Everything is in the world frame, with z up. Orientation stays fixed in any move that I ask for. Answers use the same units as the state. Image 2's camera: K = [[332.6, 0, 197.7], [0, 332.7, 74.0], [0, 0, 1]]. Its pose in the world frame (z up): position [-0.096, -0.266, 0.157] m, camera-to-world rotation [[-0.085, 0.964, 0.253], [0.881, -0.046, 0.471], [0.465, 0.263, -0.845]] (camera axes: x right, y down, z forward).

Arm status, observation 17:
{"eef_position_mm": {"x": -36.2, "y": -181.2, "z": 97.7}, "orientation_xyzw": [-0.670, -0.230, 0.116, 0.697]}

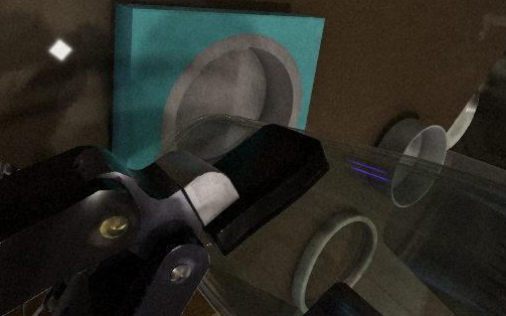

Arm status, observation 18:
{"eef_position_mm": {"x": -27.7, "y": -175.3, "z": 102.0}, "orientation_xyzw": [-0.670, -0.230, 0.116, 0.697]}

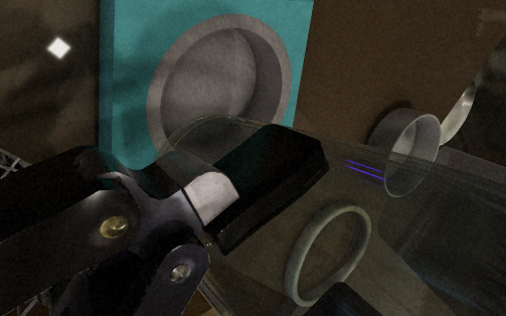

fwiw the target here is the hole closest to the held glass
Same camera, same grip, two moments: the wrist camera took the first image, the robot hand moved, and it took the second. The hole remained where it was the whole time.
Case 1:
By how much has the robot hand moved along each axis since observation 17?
{"x": 8.5, "y": 5.9, "z": 4.3}

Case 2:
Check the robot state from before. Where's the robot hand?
{"x": -27.7, "y": -175.3, "z": 102.0}
